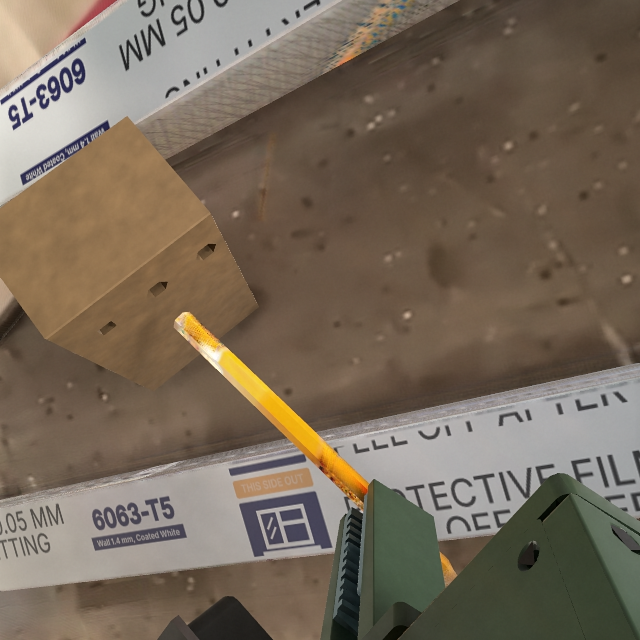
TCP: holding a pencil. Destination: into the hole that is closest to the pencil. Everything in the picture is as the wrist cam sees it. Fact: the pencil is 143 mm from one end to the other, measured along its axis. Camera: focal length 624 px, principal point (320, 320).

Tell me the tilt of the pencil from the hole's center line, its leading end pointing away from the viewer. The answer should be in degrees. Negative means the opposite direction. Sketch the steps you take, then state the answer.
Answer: If it were straight, the pencil would be seen about 69° from end-on
It's seen about 65° from end-on
Its back end leans 69 - 65 = 4° toward the viewer, so its leading end points away from the viewer
Answer: 4
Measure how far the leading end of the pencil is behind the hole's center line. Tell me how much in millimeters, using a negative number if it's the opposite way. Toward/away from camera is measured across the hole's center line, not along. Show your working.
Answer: Leading end at (181, 319), hole at (157, 289)
Gap along the axis ≈ 14.8 mm
Pushed straight in, it lands at (158, 291)
Its miss has a component of 2.0 px away from the viewer
Scale that way ≈ 1.12 px/mm
Offset = 2.0 / 1.12 = 1.8 mm
Answer: 1.8
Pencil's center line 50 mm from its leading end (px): (274, 409)
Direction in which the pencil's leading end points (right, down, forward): [-0.72, -0.64, 0.26]
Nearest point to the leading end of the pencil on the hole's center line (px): (180, 318)
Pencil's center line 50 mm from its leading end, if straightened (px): (263, 422)
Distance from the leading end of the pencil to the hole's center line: 1.8 mm
